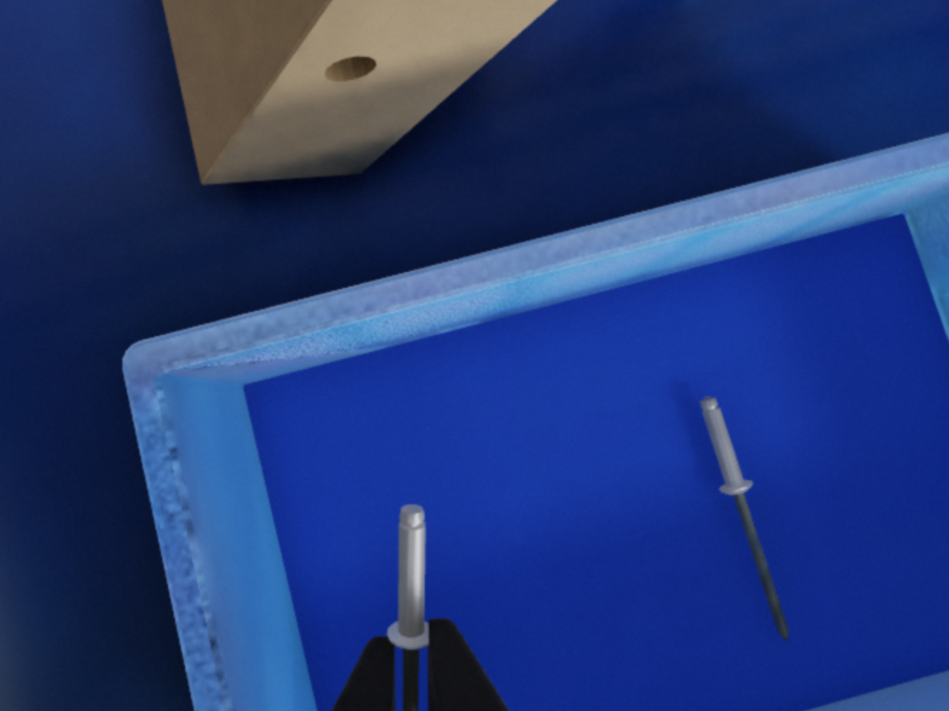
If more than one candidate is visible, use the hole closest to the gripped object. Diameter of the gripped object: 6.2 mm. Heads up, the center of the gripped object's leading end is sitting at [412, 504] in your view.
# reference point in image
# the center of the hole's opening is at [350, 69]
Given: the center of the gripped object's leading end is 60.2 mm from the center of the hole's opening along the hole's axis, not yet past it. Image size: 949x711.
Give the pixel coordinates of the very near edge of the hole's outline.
[348, 57]
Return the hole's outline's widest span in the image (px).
53
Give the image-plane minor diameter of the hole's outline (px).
22
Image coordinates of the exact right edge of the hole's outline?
[376, 63]
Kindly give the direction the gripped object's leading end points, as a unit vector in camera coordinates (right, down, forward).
[0.01, -0.98, -0.17]
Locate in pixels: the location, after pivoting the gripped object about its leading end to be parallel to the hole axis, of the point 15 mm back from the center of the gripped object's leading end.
[441, 628]
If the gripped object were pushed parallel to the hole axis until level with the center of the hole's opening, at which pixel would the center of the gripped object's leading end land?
[306, 54]
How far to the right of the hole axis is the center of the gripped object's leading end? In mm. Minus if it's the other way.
-5.5
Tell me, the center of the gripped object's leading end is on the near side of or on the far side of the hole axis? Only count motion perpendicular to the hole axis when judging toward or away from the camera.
Near side
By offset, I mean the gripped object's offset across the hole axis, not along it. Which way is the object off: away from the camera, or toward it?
toward
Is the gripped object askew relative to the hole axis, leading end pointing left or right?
Right
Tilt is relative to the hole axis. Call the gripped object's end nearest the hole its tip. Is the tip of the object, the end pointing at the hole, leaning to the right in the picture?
Yes
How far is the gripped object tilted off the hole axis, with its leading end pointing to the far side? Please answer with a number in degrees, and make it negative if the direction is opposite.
-19
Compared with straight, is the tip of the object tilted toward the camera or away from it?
The tip is tilted 19° toward the camera.
